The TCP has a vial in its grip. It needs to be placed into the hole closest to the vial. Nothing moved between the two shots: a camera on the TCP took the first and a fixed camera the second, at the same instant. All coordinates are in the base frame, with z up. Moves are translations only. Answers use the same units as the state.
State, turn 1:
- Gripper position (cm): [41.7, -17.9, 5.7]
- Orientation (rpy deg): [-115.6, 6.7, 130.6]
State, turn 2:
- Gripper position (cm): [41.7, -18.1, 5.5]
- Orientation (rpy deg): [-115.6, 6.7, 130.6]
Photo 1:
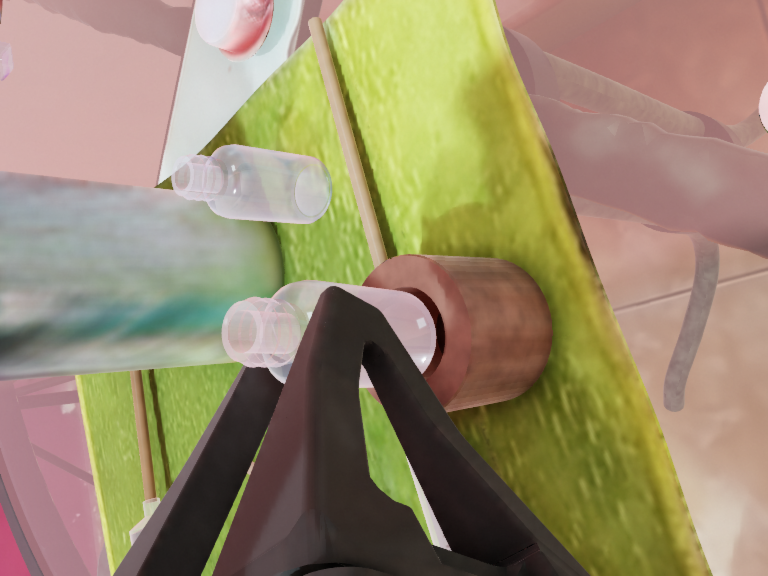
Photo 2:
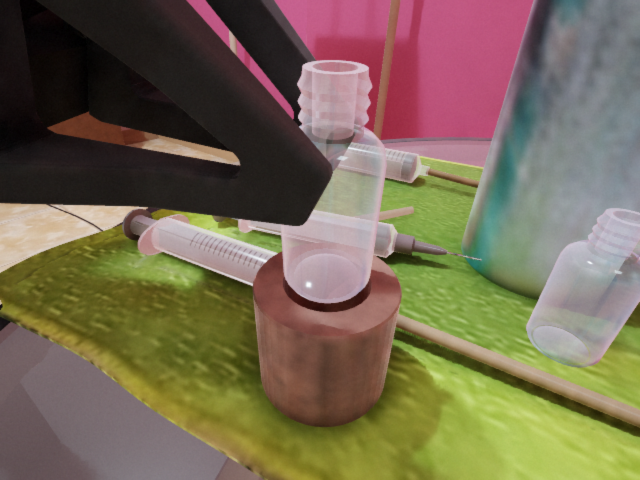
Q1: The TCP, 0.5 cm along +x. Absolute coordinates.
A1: [42.2, -18.1, 5.5]
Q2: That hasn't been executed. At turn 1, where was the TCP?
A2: [41.7, -17.9, 5.7]
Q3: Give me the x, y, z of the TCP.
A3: [41.7, -18.1, 5.5]
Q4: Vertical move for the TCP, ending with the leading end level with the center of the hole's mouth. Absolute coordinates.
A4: [41.7, -18.1, 5.3]
